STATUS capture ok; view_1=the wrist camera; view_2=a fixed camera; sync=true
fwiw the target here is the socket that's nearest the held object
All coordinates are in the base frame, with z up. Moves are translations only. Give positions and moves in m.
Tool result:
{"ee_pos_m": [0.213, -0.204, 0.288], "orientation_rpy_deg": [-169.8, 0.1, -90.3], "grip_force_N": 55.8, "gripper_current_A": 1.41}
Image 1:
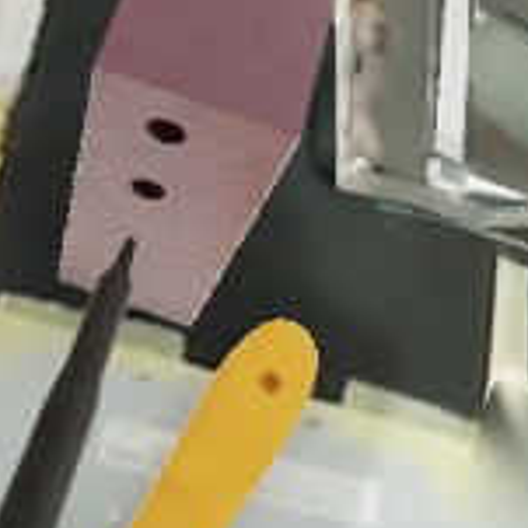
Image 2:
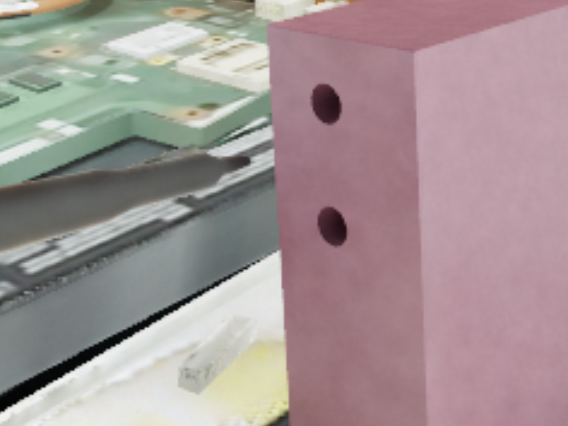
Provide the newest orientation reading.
[-169.8, 0.1, -90.3]
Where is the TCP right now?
[0.213, -0.204, 0.288]
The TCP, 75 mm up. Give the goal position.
[0.213, -0.204, 0.363]
